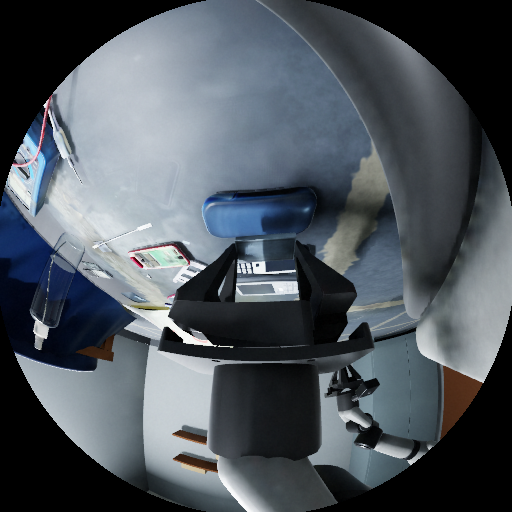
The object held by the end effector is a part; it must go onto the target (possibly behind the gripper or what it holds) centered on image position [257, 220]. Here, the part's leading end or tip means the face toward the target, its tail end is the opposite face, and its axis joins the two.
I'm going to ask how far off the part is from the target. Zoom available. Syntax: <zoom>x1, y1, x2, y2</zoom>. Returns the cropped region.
<zoom>140, 130, 370, 360</zoom>
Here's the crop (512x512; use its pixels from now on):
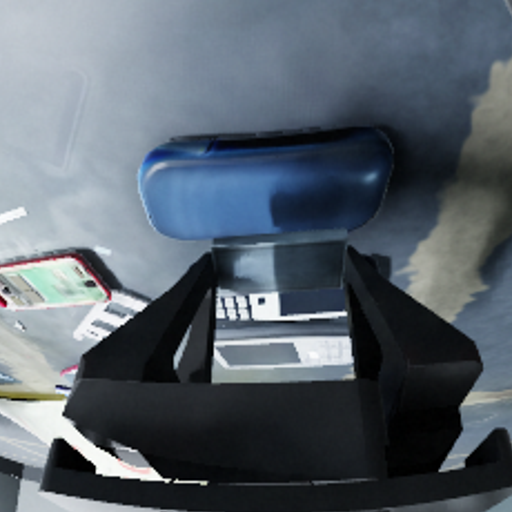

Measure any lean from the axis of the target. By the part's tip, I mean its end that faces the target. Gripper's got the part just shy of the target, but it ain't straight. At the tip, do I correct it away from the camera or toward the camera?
Toward

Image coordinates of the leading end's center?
(278, 259)

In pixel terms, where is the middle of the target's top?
(261, 201)

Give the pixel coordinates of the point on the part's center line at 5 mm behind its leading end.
(278, 269)

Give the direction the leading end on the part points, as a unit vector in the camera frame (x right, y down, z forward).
[0.03, -0.76, 0.64]

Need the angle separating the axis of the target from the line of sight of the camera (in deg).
45

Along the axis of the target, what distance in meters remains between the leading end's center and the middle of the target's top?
0.0318 m

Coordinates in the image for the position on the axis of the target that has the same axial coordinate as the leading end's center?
(260, 258)

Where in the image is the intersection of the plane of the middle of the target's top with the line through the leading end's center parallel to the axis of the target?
(278, 202)

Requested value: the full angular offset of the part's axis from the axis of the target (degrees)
6
